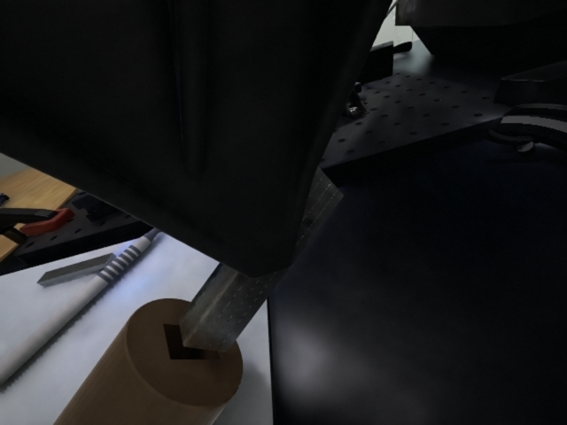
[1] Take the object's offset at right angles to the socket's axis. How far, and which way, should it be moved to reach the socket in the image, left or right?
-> 1 mm left
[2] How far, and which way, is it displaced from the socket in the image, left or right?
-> 1 mm right
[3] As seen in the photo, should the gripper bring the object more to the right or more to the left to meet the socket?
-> It should bring it more to the left.
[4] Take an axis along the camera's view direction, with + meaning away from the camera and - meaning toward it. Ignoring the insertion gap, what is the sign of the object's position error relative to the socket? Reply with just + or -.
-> -
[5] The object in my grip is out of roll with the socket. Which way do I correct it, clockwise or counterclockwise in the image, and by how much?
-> Counterclockwise, by 4°.
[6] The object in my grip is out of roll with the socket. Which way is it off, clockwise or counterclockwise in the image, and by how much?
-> Clockwise, by 4°.
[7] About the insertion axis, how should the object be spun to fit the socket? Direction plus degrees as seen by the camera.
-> CCW 4°
